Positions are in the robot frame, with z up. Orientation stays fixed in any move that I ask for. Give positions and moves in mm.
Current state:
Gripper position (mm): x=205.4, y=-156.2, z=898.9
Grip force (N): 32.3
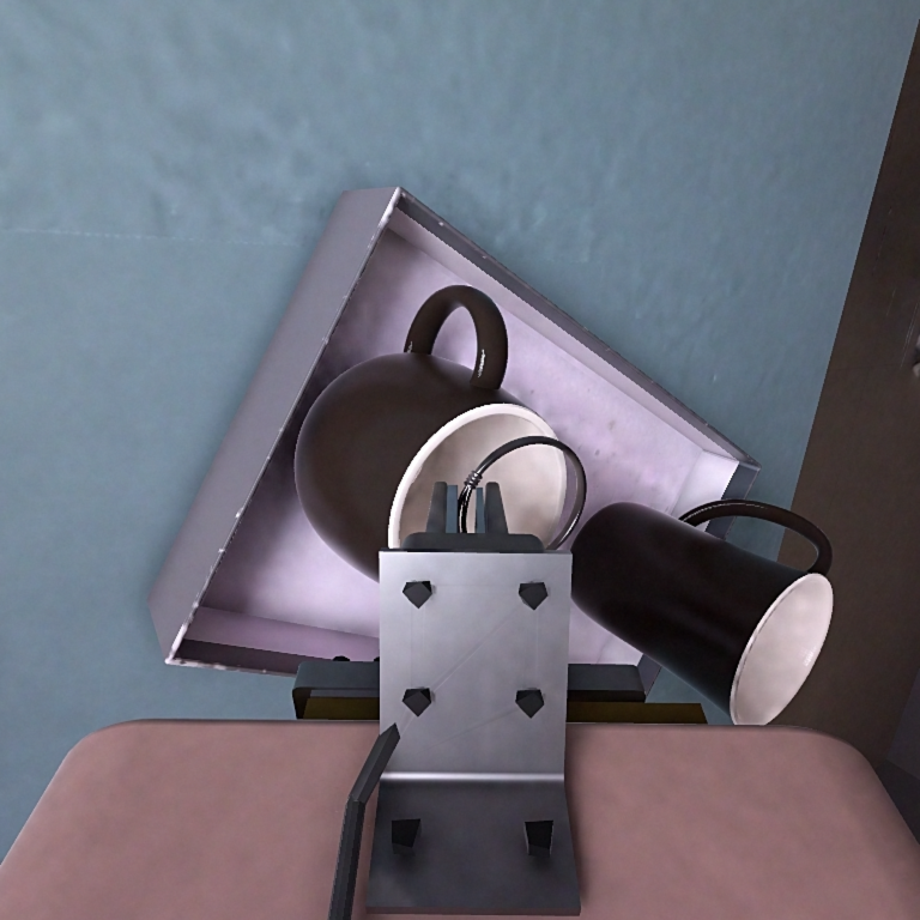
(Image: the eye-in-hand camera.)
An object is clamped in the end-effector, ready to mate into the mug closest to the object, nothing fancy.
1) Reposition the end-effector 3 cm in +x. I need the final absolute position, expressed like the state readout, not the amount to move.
x=235.4, y=-156.2, z=898.9
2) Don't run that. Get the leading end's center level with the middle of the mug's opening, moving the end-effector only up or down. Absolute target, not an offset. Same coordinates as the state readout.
x=205.4, y=-156.2, z=888.5
